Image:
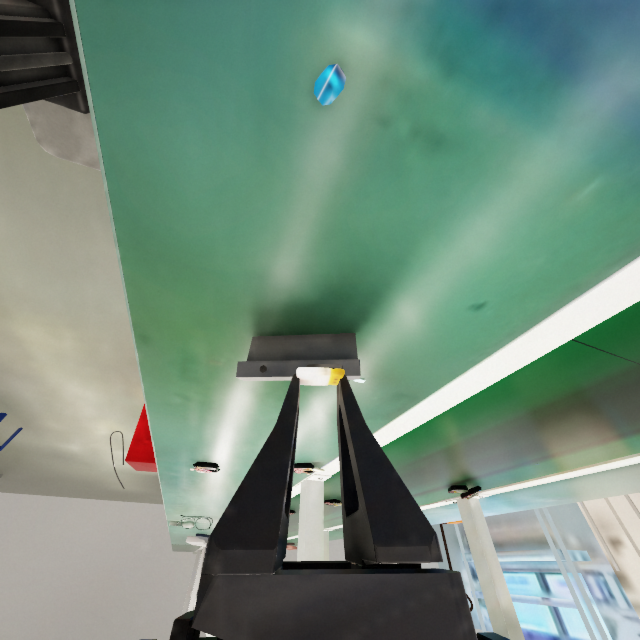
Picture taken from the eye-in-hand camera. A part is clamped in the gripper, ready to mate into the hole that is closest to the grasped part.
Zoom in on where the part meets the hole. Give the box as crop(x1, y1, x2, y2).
crop(260, 340, 360, 440)
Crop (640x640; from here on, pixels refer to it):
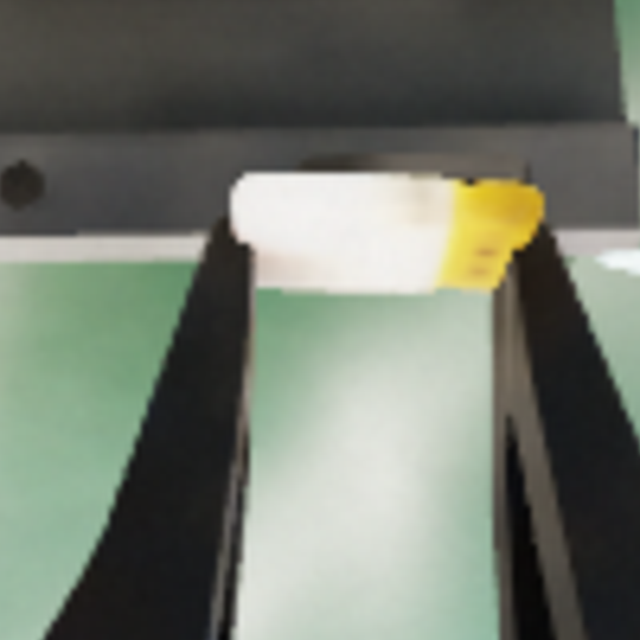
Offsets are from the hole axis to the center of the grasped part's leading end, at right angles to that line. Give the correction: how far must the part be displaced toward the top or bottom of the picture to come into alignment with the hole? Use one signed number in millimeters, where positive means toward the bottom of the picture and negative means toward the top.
-14 mm
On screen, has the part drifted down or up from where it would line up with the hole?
Down
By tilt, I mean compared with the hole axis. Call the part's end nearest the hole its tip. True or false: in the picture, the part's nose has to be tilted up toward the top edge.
True
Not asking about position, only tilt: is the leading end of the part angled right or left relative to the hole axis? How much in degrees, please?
left, 7.5°
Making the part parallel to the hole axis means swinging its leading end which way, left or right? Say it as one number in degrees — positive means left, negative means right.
-7.5
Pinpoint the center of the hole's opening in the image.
(412, 179)
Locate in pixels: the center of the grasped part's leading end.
(375, 275)
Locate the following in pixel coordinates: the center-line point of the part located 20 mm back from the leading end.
(388, 200)
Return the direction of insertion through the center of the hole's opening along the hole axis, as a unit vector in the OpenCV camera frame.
[0.08, 0.36, 0.93]
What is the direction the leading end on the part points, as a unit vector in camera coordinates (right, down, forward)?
[-0.05, 0.49, 0.87]
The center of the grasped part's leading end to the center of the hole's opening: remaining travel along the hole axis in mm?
Hard to tell when looking along the axis: probably 15 to 34 mm. A side view would settle it.
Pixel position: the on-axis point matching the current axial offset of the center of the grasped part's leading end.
(390, 112)
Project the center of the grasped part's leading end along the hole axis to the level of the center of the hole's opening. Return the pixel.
(400, 316)
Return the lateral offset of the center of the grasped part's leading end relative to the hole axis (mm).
14 mm
